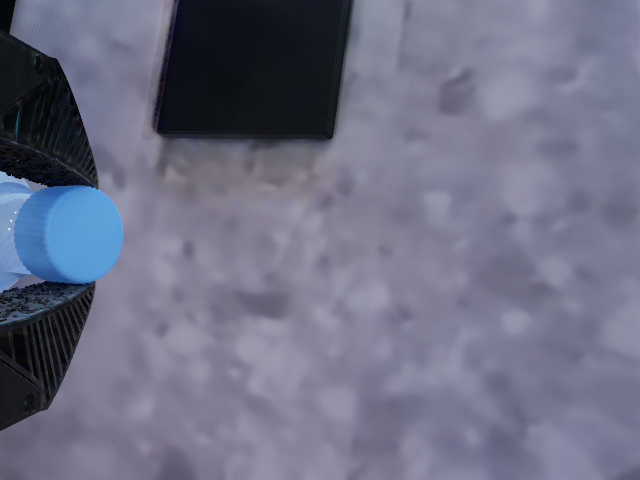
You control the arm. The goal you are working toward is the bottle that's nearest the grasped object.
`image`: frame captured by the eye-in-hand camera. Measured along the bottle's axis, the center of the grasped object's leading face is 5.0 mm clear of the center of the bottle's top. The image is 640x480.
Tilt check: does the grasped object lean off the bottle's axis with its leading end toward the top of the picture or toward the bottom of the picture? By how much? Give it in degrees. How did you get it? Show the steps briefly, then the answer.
Leading end at [57, 234]
10 mm back along its center line: [79, 234]
If it were straight, that would be at [80, 236]
The difference has a component of 1.7 px toward the top of the picture
At about 3.22 px/mm, that's 1.7 / 3.22 = 0.5 mm
Its tail end leans asin(0.5 / 10) = 3° that way, so its leading end points toward the bottom of the picture
=> 3° down
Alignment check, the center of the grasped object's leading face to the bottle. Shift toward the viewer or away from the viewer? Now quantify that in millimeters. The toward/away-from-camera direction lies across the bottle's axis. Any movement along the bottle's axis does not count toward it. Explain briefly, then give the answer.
Leading end at [57, 234], bottle at [32, 234]
Gap along the axis ≈ 5.0 mm
Pushed straight on, it lands at [46, 233]
Its miss has a component of 13.6 px away from the viewer
Scale that way ≈ 2.66 px/mm
Offset = 13.6 / 2.66 = 5.1 mm
=> 5.1 mm toward
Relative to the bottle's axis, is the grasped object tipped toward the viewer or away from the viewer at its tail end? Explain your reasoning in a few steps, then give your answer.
If it were straight, the grasped object would be seen about 42° from end-on
It's seen about 38° from end-on
Its tail end leans 42 - 38 = 4° toward the viewer, so its leading end points away from the viewer
=> Toward
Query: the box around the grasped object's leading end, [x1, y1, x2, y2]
[13, 186, 95, 281]
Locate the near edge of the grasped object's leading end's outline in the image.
[13, 230]
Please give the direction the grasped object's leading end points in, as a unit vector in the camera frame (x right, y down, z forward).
[-0.88, -0.02, 0.47]
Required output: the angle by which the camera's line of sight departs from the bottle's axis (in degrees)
40
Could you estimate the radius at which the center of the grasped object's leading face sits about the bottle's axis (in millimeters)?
5.2
